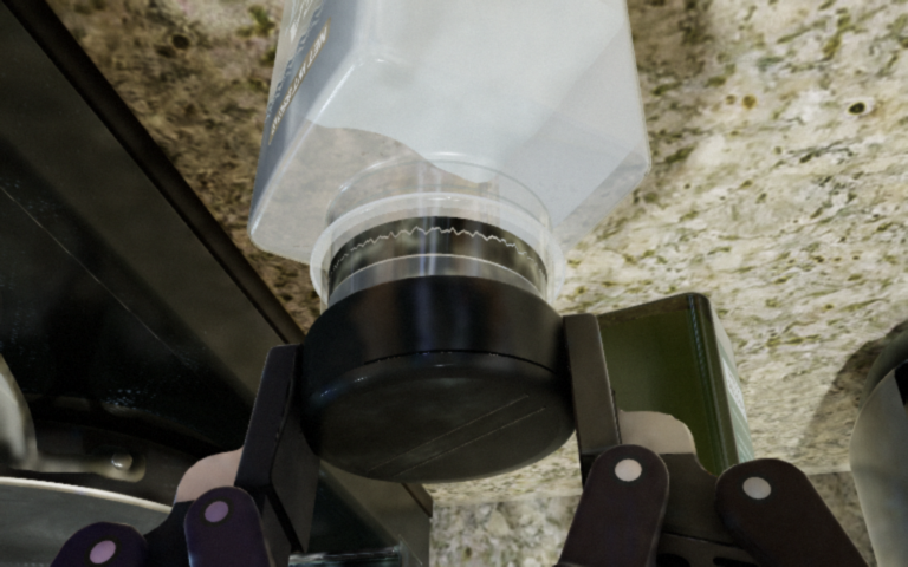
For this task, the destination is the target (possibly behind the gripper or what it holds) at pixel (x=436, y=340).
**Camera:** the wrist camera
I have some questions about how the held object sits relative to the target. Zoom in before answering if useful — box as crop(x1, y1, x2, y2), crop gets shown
crop(230, 97, 700, 567)
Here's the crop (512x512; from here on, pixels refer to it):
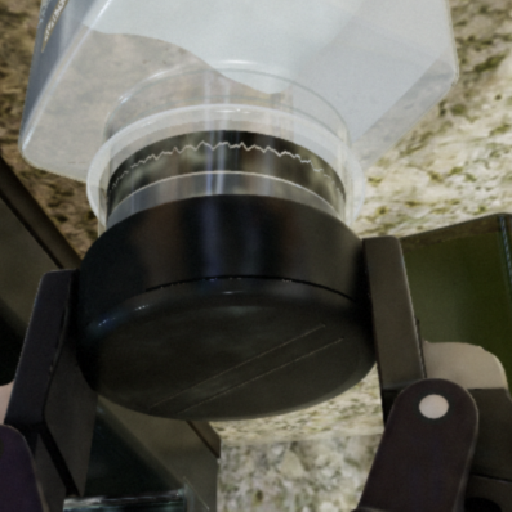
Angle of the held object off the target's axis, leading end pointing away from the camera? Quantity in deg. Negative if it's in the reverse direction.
0
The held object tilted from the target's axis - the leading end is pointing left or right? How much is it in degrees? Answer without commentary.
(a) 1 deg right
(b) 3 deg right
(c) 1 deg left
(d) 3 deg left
d
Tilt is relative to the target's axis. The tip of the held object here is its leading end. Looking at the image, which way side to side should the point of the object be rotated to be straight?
Right
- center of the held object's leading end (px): x=224, y=273
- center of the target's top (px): x=225, y=265
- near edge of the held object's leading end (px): x=226, y=192
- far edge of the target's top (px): x=224, y=324
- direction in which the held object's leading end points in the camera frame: [-0.06, -0.83, 0.56]
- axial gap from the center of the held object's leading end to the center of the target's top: 2 mm
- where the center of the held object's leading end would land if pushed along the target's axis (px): x=225, y=265
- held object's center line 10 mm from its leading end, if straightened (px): x=224, y=320
